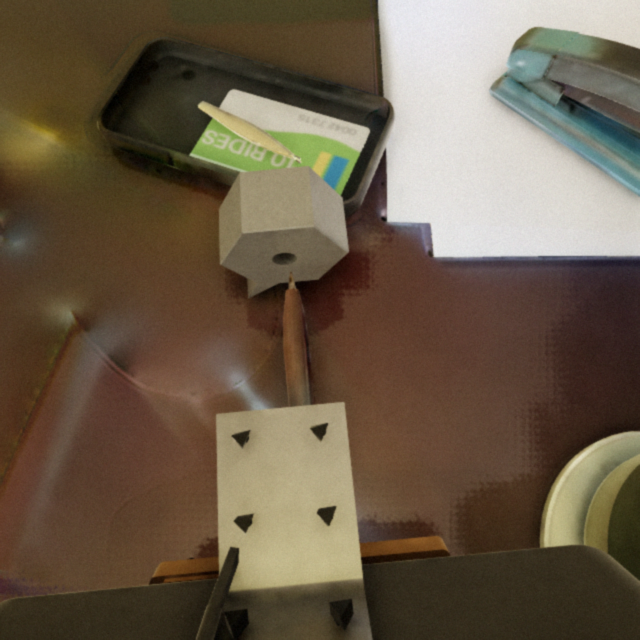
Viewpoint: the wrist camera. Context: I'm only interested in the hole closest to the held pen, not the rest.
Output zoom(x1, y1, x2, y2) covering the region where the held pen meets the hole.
zoom(240, 240, 350, 350)
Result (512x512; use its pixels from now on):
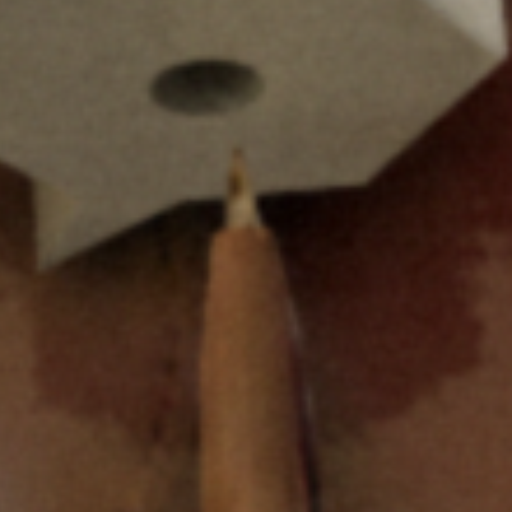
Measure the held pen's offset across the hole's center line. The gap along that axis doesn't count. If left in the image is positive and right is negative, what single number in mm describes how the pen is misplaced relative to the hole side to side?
-2 mm
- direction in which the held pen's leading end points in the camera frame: [-0.09, -0.96, 0.28]
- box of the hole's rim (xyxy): [148, 60, 264, 115]
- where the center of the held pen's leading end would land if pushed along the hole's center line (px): (234, 119)
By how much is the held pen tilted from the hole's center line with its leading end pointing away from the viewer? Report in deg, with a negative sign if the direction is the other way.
-4
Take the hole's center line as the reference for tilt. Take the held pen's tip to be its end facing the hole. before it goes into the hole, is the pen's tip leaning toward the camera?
yes
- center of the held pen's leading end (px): (236, 148)
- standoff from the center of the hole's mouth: 3 mm
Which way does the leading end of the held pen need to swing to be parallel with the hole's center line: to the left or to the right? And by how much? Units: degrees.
0°
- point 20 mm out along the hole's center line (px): (221, 298)
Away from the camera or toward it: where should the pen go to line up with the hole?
Toward it
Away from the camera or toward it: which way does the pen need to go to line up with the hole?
toward
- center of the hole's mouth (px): (207, 88)
